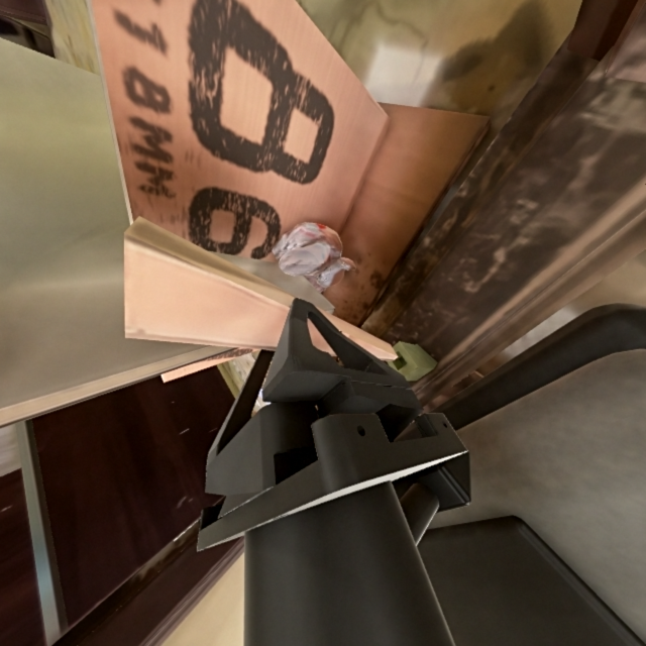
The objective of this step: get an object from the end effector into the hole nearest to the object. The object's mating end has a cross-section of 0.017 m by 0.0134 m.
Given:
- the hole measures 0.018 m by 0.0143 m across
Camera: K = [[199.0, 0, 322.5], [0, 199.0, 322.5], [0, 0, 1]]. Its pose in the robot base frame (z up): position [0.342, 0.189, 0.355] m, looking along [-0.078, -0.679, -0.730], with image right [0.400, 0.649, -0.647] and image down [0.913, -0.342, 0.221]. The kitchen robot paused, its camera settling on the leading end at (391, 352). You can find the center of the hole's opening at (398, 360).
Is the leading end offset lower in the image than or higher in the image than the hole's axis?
higher
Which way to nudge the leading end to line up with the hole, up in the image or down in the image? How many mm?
down, 8 mm
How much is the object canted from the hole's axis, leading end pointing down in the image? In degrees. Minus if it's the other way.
4
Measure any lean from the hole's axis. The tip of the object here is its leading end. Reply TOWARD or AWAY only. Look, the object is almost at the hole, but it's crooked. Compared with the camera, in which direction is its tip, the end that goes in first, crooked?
TOWARD
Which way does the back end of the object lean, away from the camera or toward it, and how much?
Away from the camera, 3 degrees.
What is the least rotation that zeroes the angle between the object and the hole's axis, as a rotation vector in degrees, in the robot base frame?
[-1, 4, -1]
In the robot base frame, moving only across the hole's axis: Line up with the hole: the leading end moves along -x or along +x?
+x
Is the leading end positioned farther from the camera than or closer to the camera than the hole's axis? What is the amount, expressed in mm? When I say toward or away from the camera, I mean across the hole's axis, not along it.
closer, 1 mm
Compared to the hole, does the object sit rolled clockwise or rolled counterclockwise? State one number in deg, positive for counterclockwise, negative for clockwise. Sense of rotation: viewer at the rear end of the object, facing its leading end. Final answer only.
0
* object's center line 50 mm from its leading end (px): (361, 345)
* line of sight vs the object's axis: 34°
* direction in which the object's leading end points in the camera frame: [0.78, 0.24, 0.58]
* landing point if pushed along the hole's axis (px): (399, 353)
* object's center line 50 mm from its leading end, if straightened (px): (363, 348)
